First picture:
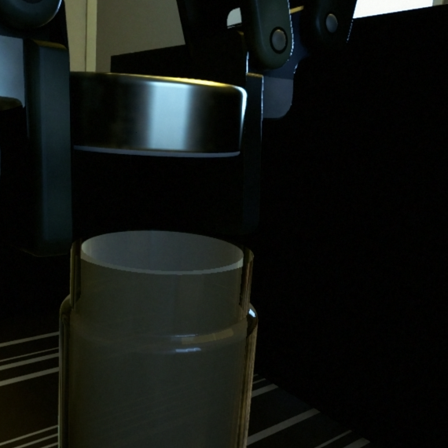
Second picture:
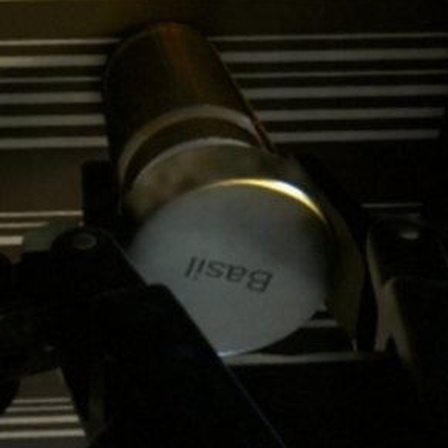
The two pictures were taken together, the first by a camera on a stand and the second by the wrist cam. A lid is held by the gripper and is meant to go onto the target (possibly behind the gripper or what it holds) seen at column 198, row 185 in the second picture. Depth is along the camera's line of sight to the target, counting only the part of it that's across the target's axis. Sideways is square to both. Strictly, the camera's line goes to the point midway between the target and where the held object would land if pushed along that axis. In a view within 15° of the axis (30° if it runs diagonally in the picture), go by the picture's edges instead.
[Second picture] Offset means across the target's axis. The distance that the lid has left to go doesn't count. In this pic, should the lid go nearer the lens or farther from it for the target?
Farther
